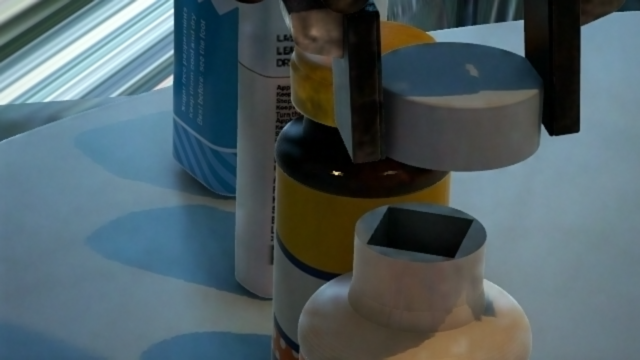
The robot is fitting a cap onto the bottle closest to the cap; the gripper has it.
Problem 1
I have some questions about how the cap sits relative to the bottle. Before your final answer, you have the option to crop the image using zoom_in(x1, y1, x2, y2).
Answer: zoom_in(280, 40, 600, 360)
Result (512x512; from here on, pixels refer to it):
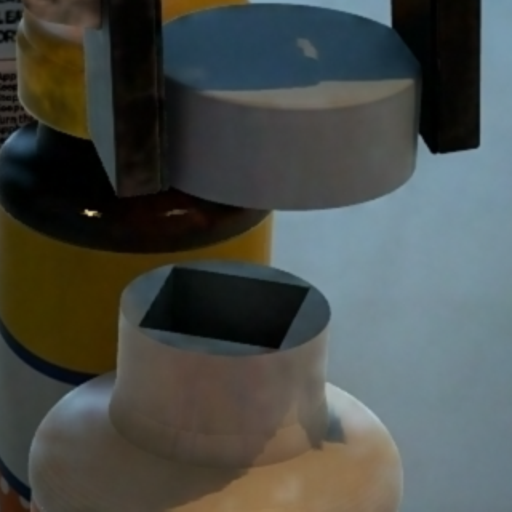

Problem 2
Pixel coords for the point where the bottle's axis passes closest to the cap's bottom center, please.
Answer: (235, 129)

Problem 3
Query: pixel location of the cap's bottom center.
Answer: (277, 154)

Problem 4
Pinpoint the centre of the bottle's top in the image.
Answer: (225, 306)

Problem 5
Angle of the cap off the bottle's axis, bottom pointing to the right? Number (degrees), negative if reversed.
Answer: 0

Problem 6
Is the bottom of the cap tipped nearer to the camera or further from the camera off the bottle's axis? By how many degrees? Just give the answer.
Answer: nearer, 2°

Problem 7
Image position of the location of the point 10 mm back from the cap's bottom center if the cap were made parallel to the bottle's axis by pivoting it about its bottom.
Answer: (281, 89)

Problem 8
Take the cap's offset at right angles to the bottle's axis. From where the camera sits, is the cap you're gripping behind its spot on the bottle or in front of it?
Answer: In front

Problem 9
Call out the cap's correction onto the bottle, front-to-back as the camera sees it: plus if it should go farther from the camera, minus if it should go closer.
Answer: +8 mm

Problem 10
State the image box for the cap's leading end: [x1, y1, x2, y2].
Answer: [139, 100, 416, 210]

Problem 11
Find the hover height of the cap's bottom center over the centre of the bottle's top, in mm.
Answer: 29 mm

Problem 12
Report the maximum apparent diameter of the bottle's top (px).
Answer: 209 px

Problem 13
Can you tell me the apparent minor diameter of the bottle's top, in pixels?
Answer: 95 px

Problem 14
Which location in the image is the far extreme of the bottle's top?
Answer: (228, 259)

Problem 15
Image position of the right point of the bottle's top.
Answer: (331, 313)

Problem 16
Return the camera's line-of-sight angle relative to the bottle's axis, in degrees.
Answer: 63°

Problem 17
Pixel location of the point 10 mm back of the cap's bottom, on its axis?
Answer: (281, 88)

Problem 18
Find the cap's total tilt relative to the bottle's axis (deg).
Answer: 2°
